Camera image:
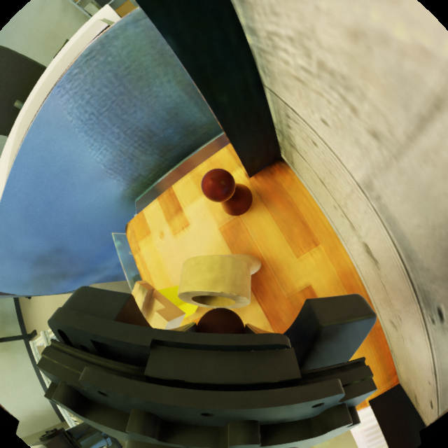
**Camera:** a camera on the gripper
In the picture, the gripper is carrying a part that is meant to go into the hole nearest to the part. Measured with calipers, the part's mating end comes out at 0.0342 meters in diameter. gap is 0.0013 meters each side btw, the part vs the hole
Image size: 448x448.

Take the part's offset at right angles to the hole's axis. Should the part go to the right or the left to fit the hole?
It should go to the left.
